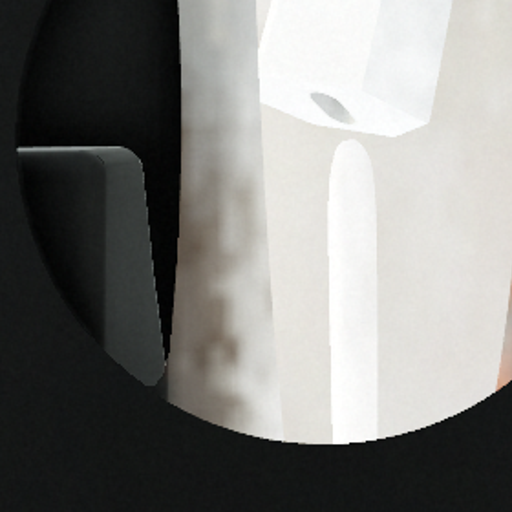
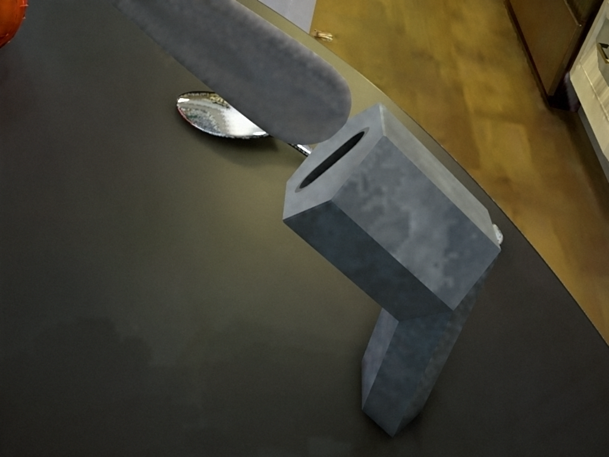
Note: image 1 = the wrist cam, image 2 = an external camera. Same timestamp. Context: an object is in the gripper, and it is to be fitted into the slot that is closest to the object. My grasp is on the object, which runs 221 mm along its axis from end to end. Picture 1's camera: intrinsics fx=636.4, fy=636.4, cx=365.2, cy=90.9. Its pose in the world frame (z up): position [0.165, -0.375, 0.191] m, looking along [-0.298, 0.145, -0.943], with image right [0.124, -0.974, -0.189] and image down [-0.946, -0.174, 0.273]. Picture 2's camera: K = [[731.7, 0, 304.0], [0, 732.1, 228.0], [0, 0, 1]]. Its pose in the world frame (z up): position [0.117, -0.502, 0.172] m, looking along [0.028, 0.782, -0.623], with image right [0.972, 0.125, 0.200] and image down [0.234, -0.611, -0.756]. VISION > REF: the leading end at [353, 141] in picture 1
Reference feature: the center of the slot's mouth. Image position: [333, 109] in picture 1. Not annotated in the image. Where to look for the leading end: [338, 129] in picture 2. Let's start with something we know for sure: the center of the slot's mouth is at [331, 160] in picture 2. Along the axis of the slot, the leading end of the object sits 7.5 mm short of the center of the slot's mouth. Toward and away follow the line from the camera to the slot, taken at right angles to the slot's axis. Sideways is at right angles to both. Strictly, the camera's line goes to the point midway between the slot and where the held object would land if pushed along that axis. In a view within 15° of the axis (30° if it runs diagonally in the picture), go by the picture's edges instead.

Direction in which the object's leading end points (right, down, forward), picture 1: [-0.02, -0.96, 0.27]
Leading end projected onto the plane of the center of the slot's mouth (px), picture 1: [362, 100]
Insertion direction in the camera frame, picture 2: [0.70, 0.61, 0.36]

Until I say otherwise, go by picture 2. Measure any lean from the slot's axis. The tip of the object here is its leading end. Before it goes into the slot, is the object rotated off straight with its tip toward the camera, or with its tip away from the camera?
It's rotated with its tip away from the camera.

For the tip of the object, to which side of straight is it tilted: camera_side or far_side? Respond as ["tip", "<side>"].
["tip", "far_side"]

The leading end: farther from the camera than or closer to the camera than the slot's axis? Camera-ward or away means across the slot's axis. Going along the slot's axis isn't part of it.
Closer
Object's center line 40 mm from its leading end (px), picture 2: [195, 24]
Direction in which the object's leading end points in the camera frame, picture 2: [0.73, 0.45, 0.52]
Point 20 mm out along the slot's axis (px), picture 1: [310, 210]

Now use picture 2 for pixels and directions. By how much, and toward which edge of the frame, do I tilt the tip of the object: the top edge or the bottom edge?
7° toward the bottom edge

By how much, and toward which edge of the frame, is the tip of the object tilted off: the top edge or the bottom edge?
7° toward the top edge
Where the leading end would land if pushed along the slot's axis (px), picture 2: [361, 151]
